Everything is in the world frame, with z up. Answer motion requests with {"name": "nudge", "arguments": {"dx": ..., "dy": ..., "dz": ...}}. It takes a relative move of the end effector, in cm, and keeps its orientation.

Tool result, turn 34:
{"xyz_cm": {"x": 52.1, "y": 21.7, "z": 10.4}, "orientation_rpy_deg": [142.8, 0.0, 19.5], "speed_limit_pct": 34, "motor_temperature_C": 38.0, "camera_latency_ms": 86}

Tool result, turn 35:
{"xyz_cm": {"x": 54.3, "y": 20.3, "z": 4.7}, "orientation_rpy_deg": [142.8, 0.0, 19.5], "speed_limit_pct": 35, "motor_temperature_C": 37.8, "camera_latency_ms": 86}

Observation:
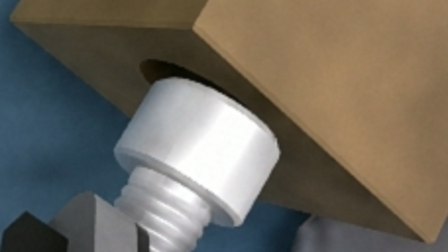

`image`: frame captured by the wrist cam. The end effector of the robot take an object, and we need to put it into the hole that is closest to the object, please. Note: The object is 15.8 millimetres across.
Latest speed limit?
35%

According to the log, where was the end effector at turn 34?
{"x": 52.1, "y": 21.7, "z": 10.4}

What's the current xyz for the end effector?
{"x": 54.3, "y": 20.3, "z": 4.7}
